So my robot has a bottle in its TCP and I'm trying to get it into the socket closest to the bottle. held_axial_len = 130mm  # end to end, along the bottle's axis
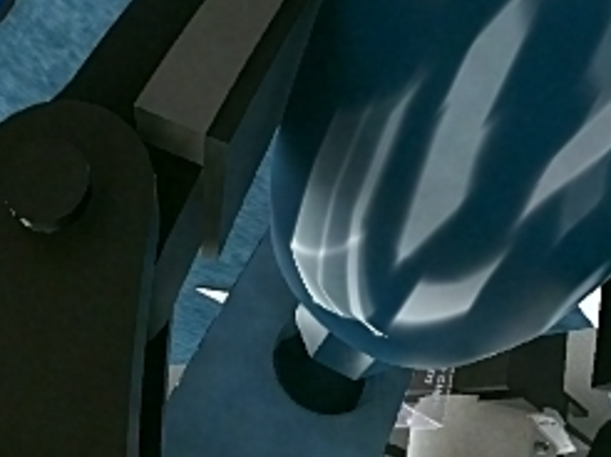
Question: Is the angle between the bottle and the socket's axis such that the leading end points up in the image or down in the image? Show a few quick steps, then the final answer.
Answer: Leading end at x=353, y=323
50 mm back along its center line: x=485, y=134
If it were straight, that would be at x=470, y=161
The difference has a component of 32.7 px up in the image
At about 7.23 px/mm, that's 32.7 / 7.23 = 4.5 mm
Its tail end leans asin(4.5 / 50) = 5° that way, so its leading end points down in the image
So: down
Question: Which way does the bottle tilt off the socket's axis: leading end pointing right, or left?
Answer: left
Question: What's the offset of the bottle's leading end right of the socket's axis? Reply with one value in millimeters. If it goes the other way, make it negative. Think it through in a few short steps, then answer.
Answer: Leading end at x=353, y=323, socket at x=330, y=358
Gap along the axis ≈ 12.2 mm
Pushed straight in, it lands at x=338, y=343
Its miss has a component of 6.7 px right
Scale that way ≈ 5.02 px/mm
Offset = 6.7 / 5.02 = 1.3 mm
So: 1.3
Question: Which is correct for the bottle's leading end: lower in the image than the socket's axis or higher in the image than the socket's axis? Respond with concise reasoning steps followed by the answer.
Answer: Leading end at x=353, y=323, socket at x=330, y=358
Gap along the axis ≈ 12.2 mm
Pushed straight in, it lands at x=338, y=343
Its miss has a component of 15.7 px up in the image
Scale that way ≈ 4.81 px/mm
Offset = 15.7 / 4.81 = 3.3 mm
So: higher
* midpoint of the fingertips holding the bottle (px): x=516, y=45
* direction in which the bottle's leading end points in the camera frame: [-0.37, 0.58, 0.72]
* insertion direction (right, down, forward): [-0.33, 0.52, 0.79]
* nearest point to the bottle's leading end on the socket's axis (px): x=345, y=339
